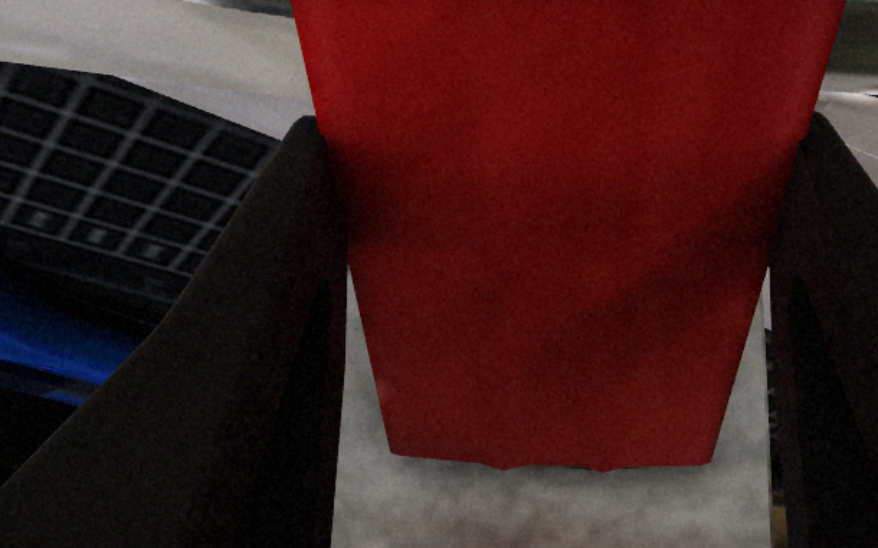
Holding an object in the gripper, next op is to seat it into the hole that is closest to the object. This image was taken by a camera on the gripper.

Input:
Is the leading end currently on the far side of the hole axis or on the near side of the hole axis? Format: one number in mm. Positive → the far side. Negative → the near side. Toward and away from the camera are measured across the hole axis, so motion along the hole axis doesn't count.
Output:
-4.2
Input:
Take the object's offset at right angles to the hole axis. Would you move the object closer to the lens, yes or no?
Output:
No
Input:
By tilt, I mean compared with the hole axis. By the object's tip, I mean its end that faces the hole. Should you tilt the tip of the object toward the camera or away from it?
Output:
away
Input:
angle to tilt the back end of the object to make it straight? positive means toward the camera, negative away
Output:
+4°
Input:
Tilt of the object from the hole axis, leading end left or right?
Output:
Right
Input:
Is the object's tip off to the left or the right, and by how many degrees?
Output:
The right, 6°
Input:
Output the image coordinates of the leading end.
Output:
(549, 456)
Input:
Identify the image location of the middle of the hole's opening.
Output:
(547, 448)
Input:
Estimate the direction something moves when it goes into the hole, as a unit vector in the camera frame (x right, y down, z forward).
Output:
[-0.07, 0.41, 0.91]
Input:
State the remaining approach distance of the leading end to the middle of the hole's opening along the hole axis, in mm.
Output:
8.3 mm
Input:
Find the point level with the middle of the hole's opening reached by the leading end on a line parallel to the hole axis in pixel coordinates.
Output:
(544, 475)
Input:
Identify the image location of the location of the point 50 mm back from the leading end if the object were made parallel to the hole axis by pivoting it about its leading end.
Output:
(596, 292)
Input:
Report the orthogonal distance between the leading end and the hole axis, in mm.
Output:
4.2 mm
